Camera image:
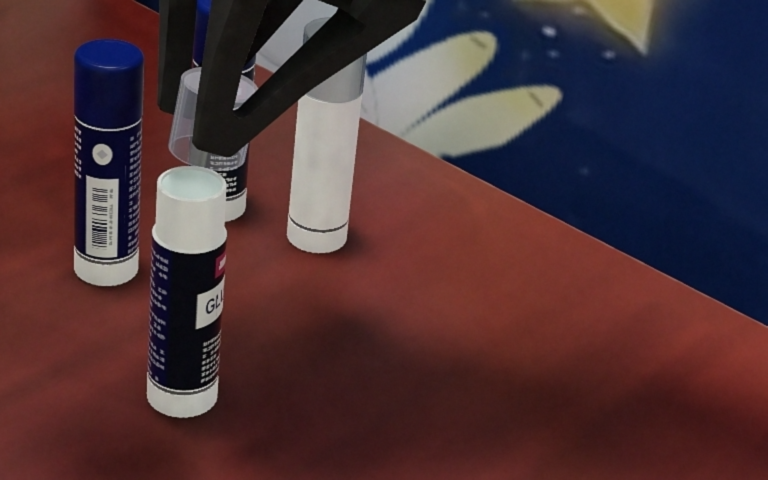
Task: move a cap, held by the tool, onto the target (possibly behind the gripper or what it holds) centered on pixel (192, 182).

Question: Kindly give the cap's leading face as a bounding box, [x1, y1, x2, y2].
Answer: [168, 134, 244, 170]
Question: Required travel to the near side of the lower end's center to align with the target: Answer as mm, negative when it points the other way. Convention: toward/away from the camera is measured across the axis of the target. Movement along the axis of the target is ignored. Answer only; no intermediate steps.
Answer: 2
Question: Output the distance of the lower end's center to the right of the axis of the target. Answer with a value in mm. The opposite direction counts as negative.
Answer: 4
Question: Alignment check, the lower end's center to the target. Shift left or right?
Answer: Left
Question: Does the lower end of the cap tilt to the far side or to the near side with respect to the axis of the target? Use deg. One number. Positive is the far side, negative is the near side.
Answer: -4.4
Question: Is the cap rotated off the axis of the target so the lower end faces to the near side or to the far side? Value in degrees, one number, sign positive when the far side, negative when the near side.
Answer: -4.4
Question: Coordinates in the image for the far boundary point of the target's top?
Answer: [193, 165]
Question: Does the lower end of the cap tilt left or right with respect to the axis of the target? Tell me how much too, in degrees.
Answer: 7.6° left
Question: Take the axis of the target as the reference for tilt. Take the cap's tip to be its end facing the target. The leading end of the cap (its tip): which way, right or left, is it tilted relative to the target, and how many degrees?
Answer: Left, 7.6°
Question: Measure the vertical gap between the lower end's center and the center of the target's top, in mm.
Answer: 11
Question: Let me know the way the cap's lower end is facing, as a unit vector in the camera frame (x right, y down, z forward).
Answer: [-0.23, 0.86, 0.45]
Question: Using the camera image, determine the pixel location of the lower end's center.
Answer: [206, 152]
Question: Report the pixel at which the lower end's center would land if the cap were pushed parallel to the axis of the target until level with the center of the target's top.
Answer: [205, 180]
